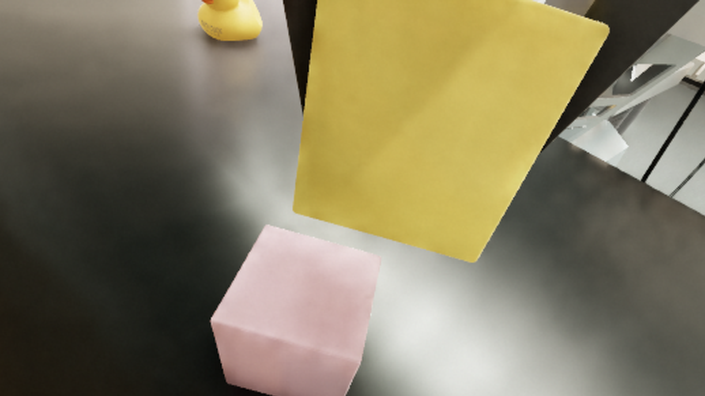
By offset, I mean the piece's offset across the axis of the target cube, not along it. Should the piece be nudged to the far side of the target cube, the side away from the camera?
No

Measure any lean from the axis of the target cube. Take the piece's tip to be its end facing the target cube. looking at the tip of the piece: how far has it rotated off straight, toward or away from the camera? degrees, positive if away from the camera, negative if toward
-11°

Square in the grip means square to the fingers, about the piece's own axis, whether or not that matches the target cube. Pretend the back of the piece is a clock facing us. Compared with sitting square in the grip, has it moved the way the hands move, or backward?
It has moved backward, 2°.

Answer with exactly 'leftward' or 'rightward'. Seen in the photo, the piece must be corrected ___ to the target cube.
leftward

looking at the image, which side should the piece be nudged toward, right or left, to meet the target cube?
left
